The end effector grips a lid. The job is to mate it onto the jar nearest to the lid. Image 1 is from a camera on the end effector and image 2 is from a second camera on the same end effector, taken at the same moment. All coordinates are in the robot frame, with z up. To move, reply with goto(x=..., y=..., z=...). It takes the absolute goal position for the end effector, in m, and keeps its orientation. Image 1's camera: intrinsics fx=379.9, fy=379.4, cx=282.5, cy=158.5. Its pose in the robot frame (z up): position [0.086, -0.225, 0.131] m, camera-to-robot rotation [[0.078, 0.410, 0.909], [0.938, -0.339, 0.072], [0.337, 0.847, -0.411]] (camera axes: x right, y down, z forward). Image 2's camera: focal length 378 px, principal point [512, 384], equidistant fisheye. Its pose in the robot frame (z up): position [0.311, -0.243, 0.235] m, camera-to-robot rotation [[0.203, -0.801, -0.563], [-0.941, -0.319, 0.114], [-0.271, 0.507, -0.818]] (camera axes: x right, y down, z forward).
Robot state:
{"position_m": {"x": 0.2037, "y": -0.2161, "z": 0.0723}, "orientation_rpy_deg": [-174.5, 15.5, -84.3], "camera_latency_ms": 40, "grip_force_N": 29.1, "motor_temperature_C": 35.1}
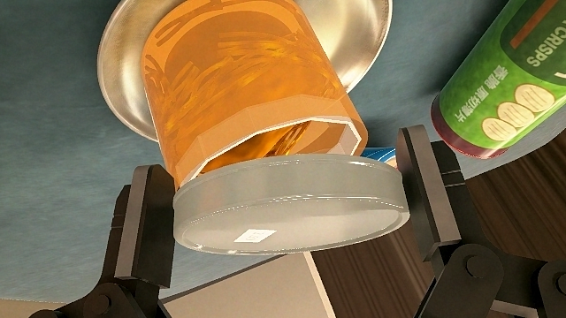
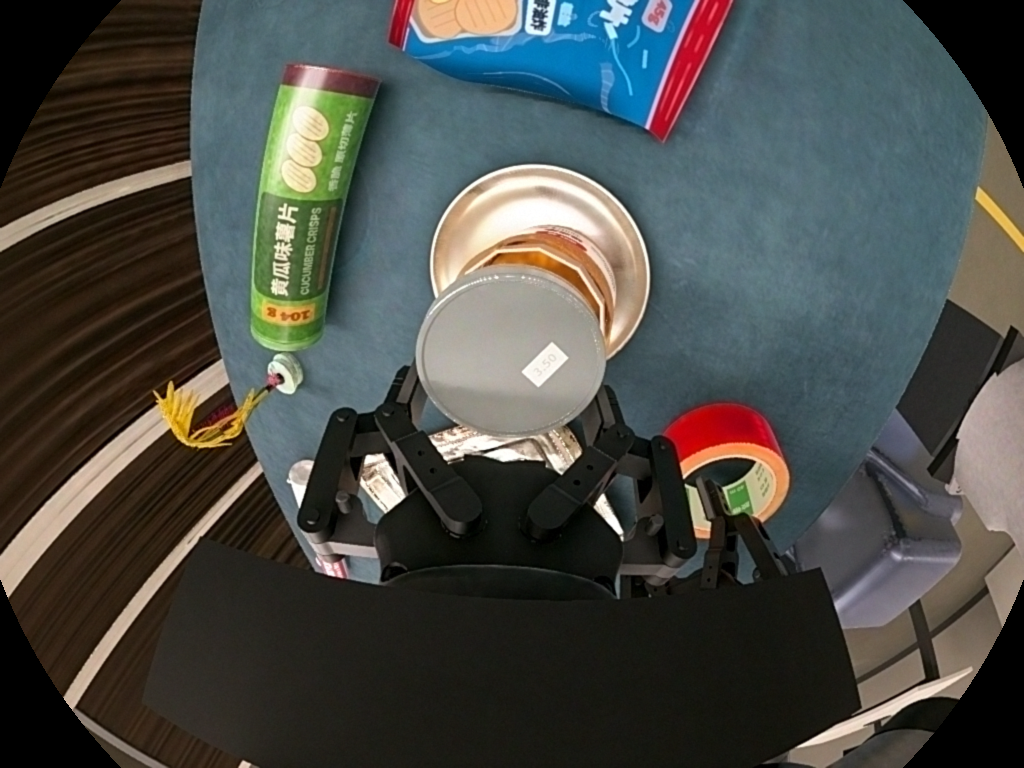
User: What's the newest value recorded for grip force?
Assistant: 29.1 N

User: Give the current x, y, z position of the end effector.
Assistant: {"x": 0.2037, "y": -0.2161, "z": 0.0723}

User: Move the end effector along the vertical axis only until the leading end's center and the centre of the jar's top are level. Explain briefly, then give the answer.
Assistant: Now at {"x": 0.2037, "y": -0.2161, "z": 0.0723}
Move by {"x": 0.0000, "y": 0.0000, "z": -0.0152}
x: 0.2037 + 0.0000 = 0.2037
y: -0.2161 + 0.0000 = -0.2161
z: 0.0723 - 0.0152 = 0.0571
Final answer: goto(x=0.2037, y=-0.2161, z=0.0571)
